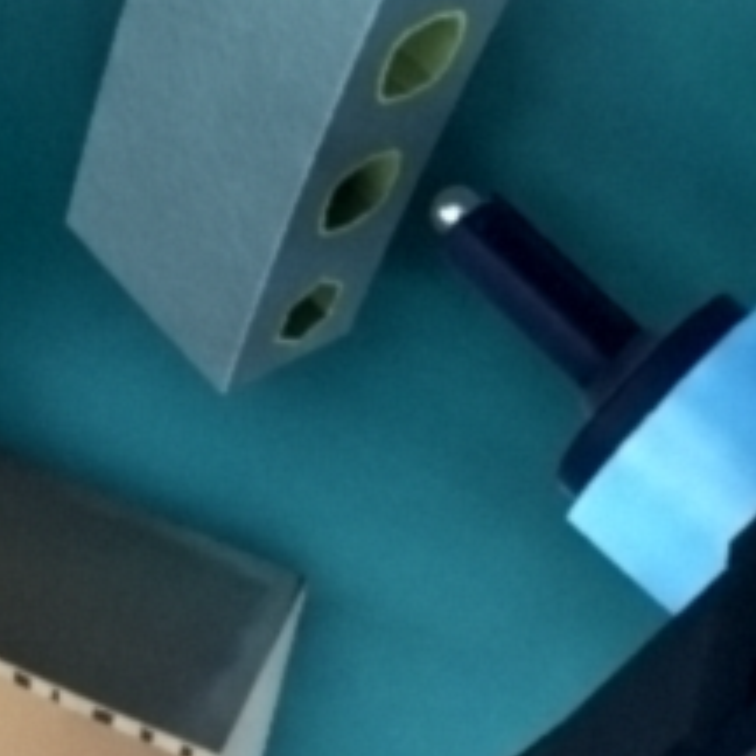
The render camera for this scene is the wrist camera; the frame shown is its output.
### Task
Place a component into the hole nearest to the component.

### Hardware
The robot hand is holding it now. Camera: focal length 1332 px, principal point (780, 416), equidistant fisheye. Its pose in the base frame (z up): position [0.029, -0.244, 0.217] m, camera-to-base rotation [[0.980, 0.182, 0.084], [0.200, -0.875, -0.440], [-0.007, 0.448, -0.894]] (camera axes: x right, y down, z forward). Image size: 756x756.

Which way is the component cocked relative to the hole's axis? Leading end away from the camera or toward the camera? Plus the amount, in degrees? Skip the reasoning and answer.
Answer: toward, 6°
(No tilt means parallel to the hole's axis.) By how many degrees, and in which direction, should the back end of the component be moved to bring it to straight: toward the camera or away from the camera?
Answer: 6°, toward the camera
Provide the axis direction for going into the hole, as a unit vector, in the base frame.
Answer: [-0.84, 0.39, -0.38]
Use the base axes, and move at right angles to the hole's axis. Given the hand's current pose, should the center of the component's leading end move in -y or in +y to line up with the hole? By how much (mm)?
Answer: -y, 4.2 mm
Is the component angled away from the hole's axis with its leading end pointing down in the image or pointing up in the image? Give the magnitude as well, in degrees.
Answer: up, 1°
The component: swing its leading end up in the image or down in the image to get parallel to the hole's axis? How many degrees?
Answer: down, 1°
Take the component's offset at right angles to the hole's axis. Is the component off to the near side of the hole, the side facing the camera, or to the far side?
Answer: far
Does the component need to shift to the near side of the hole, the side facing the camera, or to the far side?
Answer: near
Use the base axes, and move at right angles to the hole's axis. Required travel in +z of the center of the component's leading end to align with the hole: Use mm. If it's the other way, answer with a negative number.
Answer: 5.0
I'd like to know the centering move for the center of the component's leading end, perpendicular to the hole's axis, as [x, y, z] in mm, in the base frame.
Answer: [-4.2, -4.2, 5.0]
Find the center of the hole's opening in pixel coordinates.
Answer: (360, 192)
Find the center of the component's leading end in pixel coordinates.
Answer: (439, 195)
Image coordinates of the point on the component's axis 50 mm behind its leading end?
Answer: (696, 437)
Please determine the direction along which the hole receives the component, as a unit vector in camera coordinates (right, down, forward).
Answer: [-0.74, -0.66, 0.10]
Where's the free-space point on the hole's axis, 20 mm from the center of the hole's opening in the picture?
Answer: (455, 282)
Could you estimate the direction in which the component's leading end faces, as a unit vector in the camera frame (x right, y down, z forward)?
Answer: [-0.73, -0.68, 0.00]
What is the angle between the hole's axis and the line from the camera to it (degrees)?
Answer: 65°
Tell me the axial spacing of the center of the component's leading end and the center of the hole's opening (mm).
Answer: 8.3 mm
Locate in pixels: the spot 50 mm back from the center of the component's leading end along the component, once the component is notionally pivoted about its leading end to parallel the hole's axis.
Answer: (697, 431)
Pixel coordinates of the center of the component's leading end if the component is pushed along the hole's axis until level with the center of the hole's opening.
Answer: (400, 159)
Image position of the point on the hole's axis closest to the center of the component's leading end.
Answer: (398, 229)
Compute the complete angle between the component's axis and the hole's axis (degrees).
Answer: 6°
